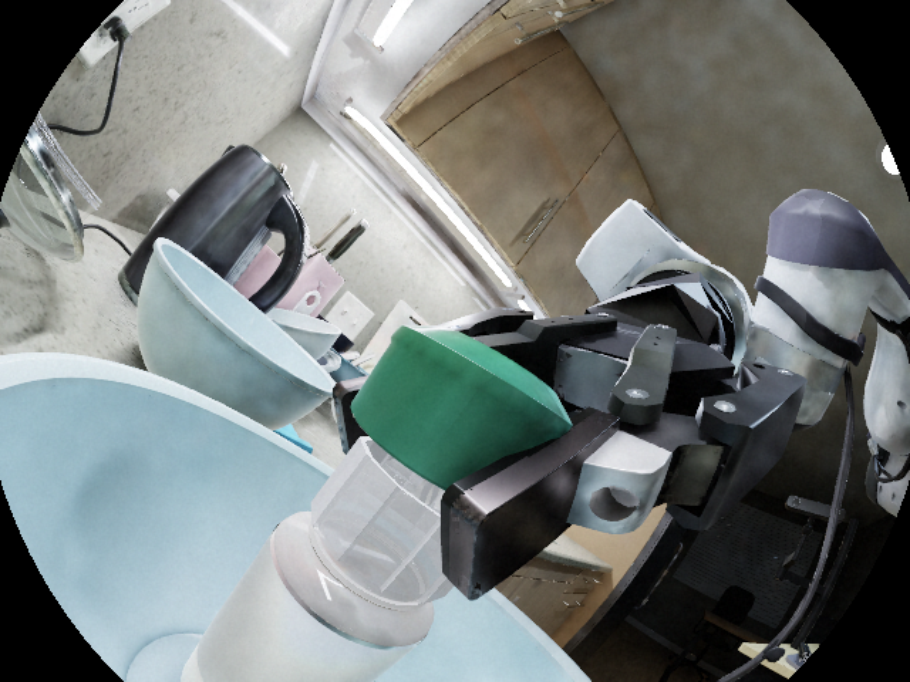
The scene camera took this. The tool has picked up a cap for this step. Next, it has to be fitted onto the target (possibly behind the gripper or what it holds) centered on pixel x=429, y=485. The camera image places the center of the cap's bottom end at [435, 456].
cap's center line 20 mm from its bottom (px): [488, 374]
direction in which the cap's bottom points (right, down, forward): [-0.54, 0.83, -0.12]
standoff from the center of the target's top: 6 mm
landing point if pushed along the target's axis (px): [418, 478]
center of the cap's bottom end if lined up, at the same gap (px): [446, 463]
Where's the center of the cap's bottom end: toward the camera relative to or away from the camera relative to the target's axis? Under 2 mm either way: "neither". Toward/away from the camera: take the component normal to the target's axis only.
neither
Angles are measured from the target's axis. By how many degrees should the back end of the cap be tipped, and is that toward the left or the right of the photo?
3°, toward the right.
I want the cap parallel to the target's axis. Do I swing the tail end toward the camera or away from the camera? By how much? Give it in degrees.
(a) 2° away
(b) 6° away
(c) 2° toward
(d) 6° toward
b
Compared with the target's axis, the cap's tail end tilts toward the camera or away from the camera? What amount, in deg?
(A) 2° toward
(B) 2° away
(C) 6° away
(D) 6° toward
D
